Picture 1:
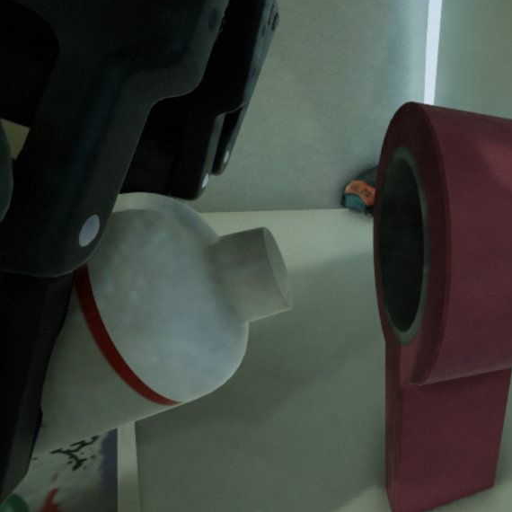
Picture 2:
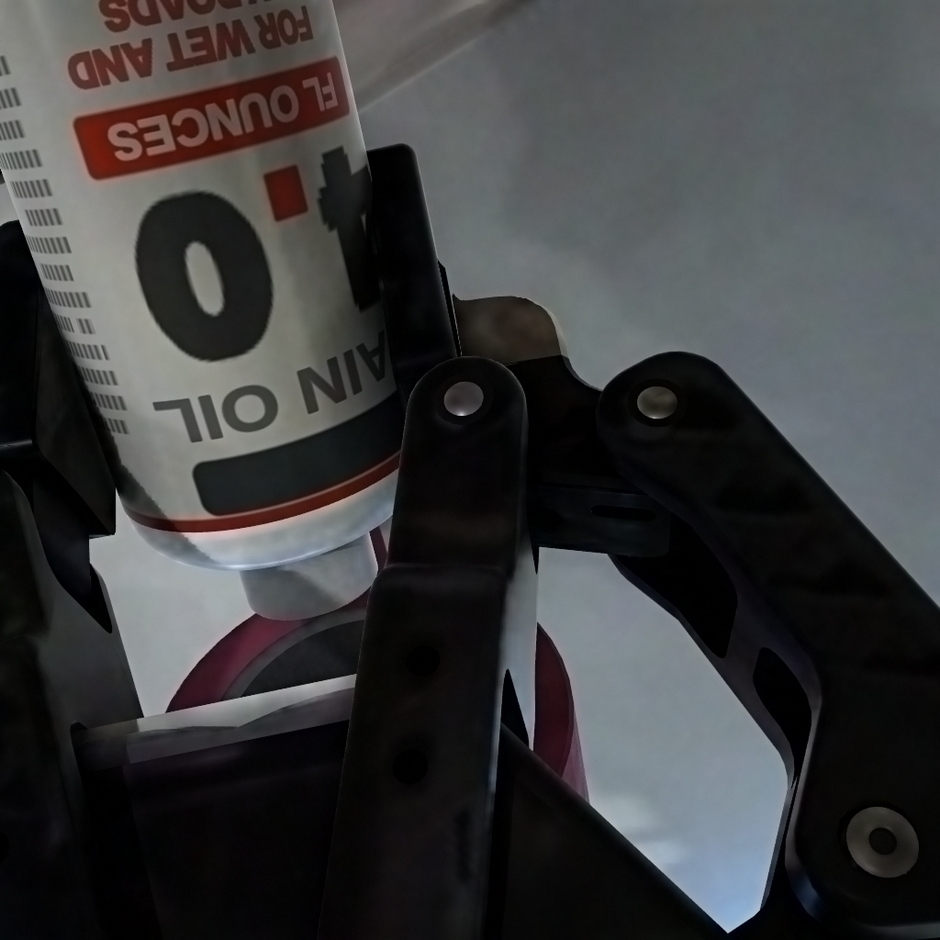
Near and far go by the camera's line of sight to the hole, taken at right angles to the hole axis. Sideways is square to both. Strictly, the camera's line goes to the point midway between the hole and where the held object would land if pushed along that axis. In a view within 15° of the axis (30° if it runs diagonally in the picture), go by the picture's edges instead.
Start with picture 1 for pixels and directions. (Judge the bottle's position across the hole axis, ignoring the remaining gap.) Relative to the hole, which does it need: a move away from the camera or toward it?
toward
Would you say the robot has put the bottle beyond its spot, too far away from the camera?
Yes
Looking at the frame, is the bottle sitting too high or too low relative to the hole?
Too low
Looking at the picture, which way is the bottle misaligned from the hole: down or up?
Down
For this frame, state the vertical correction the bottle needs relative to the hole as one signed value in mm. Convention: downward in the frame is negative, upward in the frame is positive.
+4.5 mm
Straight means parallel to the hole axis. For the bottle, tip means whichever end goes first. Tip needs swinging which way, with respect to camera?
Away from the camera.
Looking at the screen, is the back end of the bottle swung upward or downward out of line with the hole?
downward
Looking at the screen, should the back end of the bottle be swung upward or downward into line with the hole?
upward
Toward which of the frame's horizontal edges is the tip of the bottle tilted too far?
Toward the top edge
